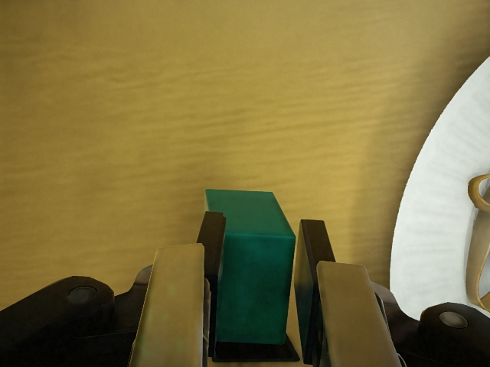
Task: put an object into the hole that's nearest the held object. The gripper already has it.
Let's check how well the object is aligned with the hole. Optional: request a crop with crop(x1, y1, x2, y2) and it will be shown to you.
crop(140, 147, 360, 367)
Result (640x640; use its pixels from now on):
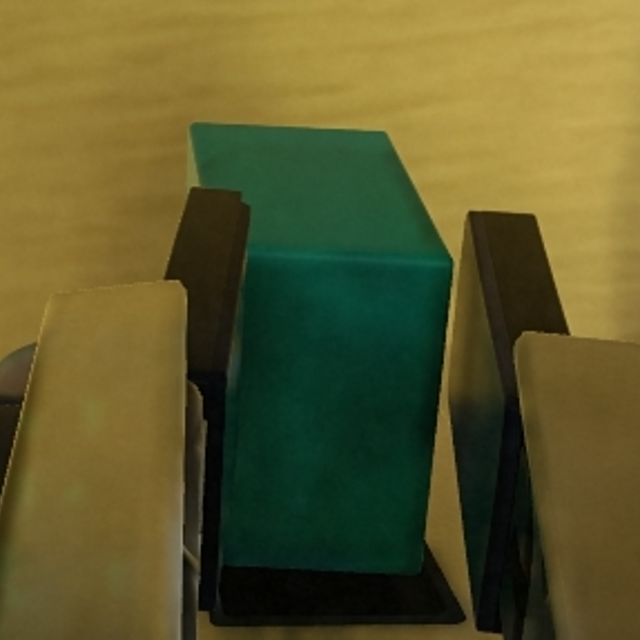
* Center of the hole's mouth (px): (312, 548)
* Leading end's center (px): (289, 478)
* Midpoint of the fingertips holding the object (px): (358, 293)
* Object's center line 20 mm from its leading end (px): (295, 313)
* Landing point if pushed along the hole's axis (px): (292, 573)

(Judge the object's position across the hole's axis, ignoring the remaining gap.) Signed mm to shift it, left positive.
-2 mm

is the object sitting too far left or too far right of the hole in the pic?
too far left

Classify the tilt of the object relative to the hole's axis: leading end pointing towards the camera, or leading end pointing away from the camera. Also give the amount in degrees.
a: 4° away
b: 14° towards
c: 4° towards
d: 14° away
d

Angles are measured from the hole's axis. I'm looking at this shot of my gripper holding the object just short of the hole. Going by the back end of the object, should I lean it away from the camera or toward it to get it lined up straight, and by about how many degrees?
Away from the camera, 14°

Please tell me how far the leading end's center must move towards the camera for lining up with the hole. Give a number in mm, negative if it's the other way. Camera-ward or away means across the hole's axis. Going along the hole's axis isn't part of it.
-6

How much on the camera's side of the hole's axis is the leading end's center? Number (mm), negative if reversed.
6

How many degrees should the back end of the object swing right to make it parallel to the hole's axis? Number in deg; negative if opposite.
-3

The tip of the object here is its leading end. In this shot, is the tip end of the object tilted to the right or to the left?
It's tilted to the left.
